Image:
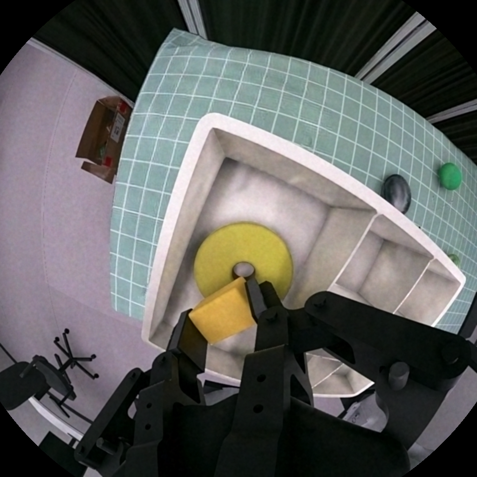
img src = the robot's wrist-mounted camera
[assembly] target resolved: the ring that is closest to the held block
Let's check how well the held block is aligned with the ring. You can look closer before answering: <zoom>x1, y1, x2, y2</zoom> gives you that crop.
<zoom>160, 220, 360, 420</zoom>
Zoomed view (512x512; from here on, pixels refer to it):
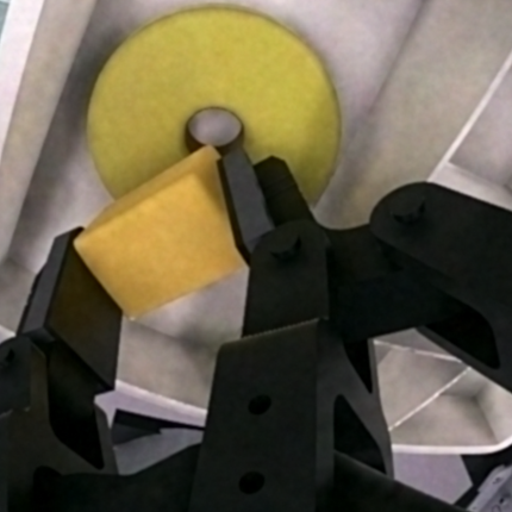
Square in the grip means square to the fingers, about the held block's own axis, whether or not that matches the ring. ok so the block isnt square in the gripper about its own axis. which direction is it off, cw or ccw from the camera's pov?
ccw
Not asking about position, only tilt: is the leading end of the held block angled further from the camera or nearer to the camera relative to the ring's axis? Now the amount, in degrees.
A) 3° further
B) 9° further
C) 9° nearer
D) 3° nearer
A
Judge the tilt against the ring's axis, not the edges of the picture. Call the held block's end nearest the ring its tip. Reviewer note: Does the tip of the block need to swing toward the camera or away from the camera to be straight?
The tip needs to swing 3° toward the camera.
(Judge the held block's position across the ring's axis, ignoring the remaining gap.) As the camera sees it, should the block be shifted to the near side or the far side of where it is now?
the near side
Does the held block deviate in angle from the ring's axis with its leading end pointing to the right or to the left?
right
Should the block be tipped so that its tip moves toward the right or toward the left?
Its tip should move toward the left.
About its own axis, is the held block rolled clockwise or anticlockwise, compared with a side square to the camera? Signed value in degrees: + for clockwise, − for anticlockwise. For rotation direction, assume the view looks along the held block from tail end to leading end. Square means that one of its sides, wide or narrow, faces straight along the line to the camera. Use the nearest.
28
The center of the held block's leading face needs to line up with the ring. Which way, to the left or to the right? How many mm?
6.3 mm right
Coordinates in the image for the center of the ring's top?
(214, 140)
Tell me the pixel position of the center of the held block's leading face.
(181, 213)
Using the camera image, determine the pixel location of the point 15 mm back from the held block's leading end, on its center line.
(166, 240)
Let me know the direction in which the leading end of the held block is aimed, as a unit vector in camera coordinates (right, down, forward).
[0.19, -0.11, 0.98]
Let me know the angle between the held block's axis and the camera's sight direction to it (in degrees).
28
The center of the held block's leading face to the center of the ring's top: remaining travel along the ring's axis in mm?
3.8 mm
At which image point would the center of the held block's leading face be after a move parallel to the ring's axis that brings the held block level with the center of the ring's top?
(182, 206)
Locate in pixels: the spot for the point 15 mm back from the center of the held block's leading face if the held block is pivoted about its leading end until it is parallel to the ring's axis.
(177, 245)
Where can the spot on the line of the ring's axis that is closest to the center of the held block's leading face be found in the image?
(214, 145)
